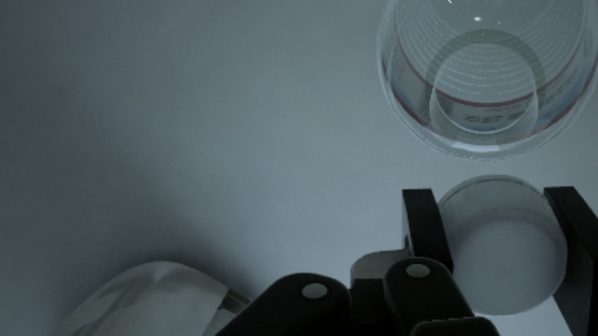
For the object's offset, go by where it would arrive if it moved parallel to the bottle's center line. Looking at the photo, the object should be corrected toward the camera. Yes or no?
Yes
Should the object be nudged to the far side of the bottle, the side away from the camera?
No
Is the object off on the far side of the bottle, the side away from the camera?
Yes
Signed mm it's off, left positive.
-2.7 mm
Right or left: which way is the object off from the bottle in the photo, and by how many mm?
Right, 2.7 mm
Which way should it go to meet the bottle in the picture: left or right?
Left
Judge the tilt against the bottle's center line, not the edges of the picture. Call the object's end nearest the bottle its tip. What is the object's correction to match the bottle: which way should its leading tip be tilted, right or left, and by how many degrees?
Right, 10 degrees
